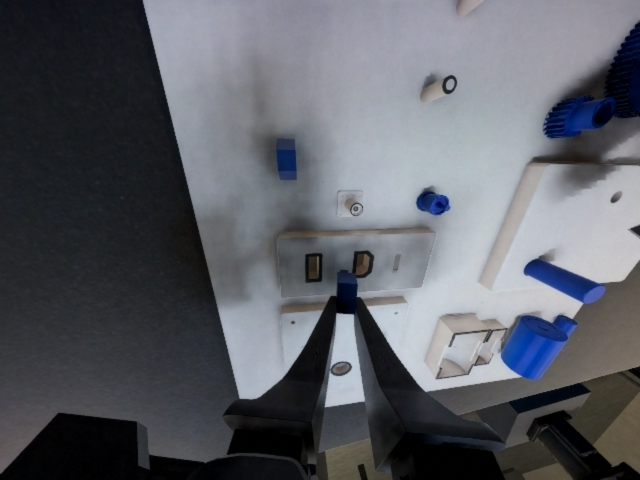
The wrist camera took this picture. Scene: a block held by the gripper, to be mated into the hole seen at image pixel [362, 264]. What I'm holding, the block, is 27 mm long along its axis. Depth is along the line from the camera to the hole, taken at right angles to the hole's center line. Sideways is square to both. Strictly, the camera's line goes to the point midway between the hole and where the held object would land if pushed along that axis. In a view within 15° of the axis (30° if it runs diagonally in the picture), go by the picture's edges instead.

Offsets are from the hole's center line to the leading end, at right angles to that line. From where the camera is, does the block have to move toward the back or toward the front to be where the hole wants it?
front
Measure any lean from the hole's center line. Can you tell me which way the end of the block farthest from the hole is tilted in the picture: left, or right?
Left
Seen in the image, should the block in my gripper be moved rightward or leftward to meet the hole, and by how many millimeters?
Rightward, 17.5 mm
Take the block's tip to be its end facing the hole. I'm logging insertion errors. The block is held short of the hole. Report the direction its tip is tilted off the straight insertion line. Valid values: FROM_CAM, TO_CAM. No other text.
FROM_CAM
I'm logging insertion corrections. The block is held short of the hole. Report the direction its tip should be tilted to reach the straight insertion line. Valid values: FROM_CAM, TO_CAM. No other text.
TO_CAM
